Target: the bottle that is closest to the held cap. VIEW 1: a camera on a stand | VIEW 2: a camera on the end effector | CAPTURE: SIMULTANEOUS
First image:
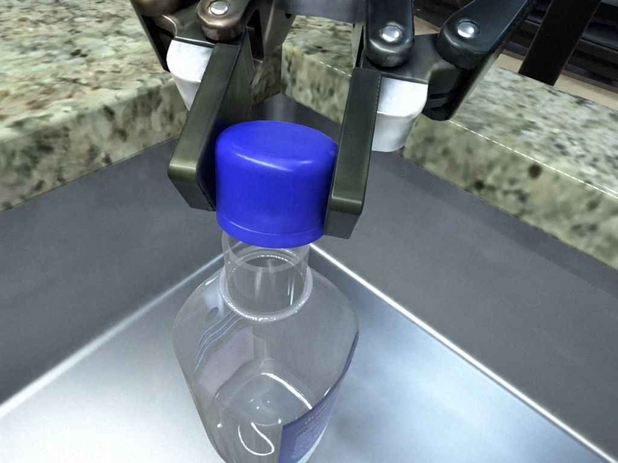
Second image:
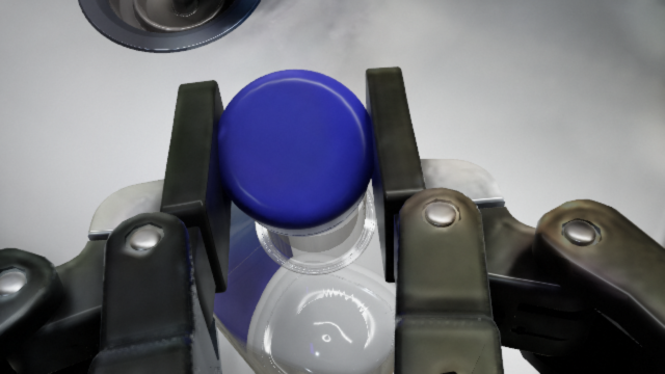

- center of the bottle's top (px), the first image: [266, 237]
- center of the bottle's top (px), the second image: [311, 183]
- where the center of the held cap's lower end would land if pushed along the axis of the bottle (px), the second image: [303, 183]
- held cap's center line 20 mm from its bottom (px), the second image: [294, 146]
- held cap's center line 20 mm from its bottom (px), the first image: [279, 145]
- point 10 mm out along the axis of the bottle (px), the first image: [267, 212]
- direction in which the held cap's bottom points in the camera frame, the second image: [0.00, 0.15, 0.99]
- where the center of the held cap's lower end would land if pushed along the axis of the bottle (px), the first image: [272, 238]
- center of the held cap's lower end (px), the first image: [273, 216]
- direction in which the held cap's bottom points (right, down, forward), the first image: [-0.13, 0.84, 0.53]
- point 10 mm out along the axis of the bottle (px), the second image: [308, 164]
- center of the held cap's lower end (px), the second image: [300, 166]

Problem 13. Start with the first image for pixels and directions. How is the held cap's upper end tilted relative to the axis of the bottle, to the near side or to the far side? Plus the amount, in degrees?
far side, 14°

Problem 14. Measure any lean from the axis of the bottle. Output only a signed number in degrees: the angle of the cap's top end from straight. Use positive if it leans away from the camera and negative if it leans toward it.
14

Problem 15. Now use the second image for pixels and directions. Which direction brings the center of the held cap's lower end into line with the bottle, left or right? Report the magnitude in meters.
right, 0.0018 m

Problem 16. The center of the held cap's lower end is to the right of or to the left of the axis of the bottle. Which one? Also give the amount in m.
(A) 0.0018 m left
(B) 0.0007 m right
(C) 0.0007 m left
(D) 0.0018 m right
A
